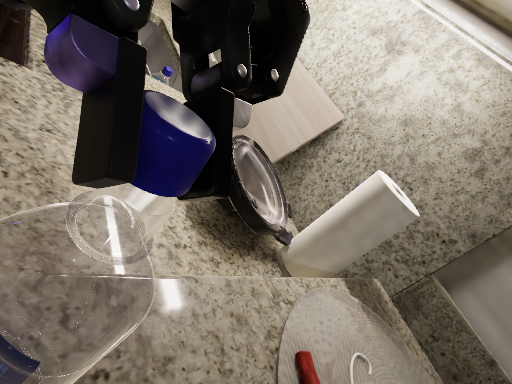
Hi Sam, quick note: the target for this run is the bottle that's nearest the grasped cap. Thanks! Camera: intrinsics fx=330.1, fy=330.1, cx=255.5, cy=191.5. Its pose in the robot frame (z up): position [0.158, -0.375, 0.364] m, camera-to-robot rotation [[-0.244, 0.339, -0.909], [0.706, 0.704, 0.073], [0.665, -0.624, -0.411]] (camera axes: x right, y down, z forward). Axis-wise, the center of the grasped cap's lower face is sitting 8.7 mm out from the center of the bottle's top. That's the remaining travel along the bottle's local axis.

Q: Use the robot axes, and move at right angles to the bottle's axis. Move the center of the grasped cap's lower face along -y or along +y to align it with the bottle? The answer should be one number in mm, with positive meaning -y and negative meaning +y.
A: -3.7
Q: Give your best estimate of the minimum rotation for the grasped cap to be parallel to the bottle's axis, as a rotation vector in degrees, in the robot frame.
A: [-7, 3, 0]
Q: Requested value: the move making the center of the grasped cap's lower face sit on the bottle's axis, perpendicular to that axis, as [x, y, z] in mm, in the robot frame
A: [-1.1, 3.7, 0.0]
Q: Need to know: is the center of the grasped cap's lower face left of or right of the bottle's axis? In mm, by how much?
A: 3.8 mm left
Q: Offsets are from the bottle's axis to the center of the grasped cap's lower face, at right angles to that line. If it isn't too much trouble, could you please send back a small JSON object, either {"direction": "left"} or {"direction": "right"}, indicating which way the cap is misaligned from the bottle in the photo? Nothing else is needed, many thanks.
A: {"direction": "left"}
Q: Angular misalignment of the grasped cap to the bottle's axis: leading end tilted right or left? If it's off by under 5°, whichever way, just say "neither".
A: right
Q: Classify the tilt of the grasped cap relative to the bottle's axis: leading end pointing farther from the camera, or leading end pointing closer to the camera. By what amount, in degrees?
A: 4° closer
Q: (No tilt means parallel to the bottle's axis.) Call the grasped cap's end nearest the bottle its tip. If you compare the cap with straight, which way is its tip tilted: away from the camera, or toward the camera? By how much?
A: Toward the camera, 4 degrees
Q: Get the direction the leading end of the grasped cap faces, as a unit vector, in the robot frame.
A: [0.05, 0.12, -0.99]
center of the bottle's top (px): (144, 189)
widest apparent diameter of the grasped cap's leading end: 99 px
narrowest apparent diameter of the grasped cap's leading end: 45 px
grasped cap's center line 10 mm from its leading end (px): (163, 140)
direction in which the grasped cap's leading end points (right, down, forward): [-0.59, 0.72, 0.37]
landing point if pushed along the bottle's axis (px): (134, 182)
